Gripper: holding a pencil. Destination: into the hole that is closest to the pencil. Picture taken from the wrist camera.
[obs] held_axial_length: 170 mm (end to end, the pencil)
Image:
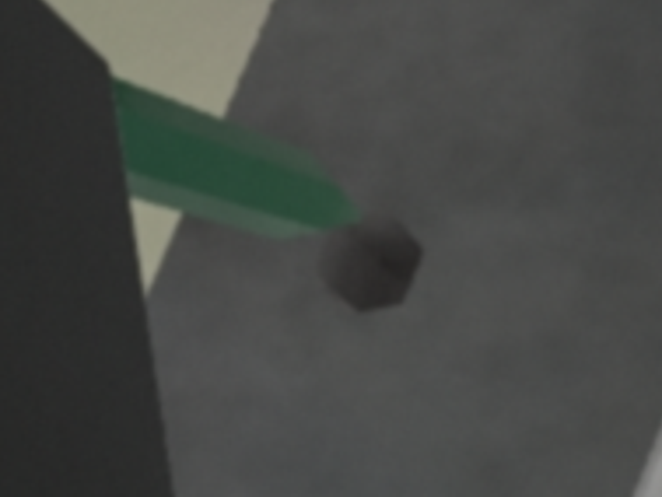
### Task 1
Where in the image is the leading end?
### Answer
[356, 216]
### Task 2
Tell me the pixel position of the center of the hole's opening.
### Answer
[367, 262]
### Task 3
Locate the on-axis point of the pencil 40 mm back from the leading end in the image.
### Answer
[195, 162]
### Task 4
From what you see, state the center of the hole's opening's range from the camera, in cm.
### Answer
22.5 cm
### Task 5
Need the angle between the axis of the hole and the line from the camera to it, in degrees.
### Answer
23.8°
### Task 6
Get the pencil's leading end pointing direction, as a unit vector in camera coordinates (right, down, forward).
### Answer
[0.35, 0.10, 0.93]
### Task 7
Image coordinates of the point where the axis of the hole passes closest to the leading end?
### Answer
[359, 255]
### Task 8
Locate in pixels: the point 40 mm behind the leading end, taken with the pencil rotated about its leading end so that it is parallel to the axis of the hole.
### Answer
[187, 54]
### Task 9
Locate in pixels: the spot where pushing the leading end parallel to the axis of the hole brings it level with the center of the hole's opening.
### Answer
[364, 223]
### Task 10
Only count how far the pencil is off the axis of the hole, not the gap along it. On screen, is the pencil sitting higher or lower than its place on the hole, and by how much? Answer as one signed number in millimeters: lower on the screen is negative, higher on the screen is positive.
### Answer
+3 mm
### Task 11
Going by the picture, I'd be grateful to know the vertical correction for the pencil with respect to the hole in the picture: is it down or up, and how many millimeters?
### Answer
Down, 3 mm
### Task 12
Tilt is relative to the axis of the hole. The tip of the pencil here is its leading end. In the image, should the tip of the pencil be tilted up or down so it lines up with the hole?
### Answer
down
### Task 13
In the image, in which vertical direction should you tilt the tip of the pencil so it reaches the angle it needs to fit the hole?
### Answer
Down
